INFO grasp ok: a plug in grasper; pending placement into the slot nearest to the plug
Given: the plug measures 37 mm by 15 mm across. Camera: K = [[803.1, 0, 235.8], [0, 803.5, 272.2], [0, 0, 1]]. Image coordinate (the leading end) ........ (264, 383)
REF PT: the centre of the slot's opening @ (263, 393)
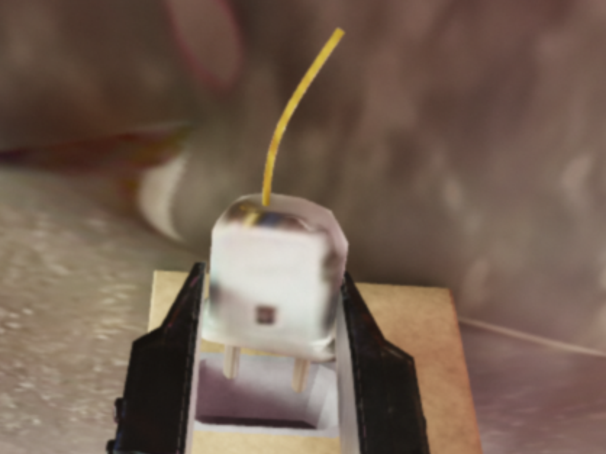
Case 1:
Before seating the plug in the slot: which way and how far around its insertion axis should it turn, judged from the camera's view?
counterclockwise 13°
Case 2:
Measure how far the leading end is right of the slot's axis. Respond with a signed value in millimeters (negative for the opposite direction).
-0.3
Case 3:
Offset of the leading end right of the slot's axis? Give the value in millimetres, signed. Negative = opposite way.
-0.3
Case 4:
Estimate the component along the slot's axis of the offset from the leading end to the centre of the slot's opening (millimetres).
4.5 mm
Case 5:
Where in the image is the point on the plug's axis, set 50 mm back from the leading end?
(282, 215)
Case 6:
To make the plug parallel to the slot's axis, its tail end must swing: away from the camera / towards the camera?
towards
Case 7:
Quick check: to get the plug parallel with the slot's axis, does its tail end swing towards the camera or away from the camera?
towards
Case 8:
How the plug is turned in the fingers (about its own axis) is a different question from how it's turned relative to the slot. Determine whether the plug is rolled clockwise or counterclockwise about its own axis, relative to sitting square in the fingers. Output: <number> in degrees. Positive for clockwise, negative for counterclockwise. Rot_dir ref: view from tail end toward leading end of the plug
11
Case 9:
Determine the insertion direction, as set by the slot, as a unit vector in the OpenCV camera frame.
[-0.08, 0.62, 0.78]
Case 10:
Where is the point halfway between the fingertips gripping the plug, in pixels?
(270, 272)
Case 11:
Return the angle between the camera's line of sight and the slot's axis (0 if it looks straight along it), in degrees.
31°
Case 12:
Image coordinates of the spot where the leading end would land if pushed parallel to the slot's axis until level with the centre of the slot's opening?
(262, 392)
